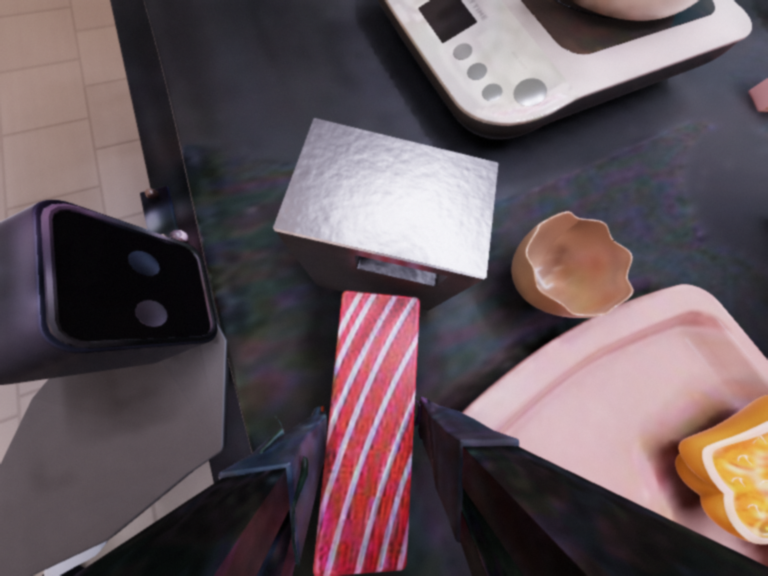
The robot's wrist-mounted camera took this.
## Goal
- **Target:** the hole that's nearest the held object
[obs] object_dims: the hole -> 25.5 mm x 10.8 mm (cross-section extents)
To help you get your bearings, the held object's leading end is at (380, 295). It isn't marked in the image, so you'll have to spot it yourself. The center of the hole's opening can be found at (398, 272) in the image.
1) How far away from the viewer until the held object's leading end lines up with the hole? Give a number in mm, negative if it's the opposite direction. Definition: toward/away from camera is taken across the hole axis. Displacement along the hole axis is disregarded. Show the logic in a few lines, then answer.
Leading end at (380, 295), hole at (398, 272)
Gap along the axis ≈ 5.2 mm
Pushed straight in, it lands at (383, 281)
Its miss has a component of 12.1 px away from the viewer
Scale that way ≈ 0.96 px/mm
Offset = 12.1 / 0.96 = 12.6 mm
Answer: -12.6
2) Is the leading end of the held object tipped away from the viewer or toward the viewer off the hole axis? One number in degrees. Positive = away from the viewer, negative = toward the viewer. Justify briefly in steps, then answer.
If it were straight, the held object would be seen about 77° from end-on
It's seen about 82° from end-on
Its rear end leans 82 - 77 = 5° away from the viewer, so its leading end points toward the viewer
Answer: -5
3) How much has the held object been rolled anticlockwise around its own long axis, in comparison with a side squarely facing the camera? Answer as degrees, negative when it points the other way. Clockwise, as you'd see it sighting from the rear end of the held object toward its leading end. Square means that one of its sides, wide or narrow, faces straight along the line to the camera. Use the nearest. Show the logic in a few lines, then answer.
Across its leading end, its midline runs from (342, 292) to (415, 299)
Square to the camera, that would run from (343, 292) to (417, 298)
So it's rolled about 8° clockwise
Answer: -8
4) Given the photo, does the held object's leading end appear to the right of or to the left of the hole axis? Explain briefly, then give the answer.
Leading end at (380, 295), hole at (398, 272)
Gap along the axis ≈ 5.2 mm
Pushed straight in, it lands at (383, 281)
Its miss has a component of 13.1 px to the left
Scale that way ≈ 3.19 px/mm
Offset = 13.1 / 3.19 = 4.1 mm
Answer: Left
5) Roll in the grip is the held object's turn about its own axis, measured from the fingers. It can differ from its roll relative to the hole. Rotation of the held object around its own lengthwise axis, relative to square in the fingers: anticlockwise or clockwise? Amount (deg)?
Clockwise, 6°
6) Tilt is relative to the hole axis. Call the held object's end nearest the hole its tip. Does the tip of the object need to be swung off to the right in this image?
Yes.
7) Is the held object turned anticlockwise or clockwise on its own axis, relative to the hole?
Clockwise
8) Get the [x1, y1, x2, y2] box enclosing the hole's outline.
[354, 254, 448, 286]
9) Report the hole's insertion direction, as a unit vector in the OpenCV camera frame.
[0.21, -0.94, 0.25]
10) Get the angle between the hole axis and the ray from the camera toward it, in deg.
71°
